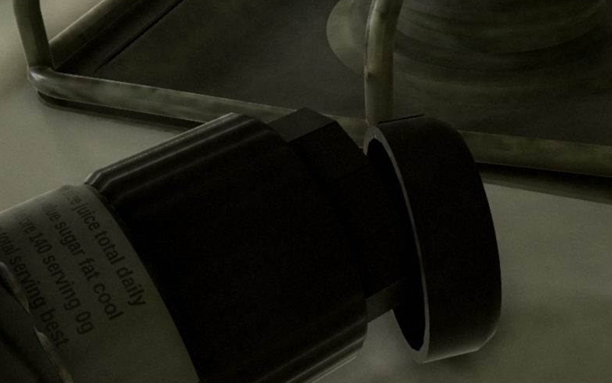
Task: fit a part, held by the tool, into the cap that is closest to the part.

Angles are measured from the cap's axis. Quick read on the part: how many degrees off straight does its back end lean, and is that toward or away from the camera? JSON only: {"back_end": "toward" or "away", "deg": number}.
{"back_end": "toward", "deg": 16}
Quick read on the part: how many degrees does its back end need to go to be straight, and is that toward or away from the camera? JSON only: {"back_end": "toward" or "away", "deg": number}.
{"back_end": "away", "deg": 16}
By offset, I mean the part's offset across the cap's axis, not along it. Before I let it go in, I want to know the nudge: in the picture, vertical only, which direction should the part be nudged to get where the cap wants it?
Down
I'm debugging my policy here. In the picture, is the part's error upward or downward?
Upward
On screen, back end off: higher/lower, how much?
Lower, 15°
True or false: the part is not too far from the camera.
True
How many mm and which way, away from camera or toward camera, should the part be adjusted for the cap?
5.9 mm away from the camera.
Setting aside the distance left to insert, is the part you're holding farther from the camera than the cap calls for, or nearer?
Nearer
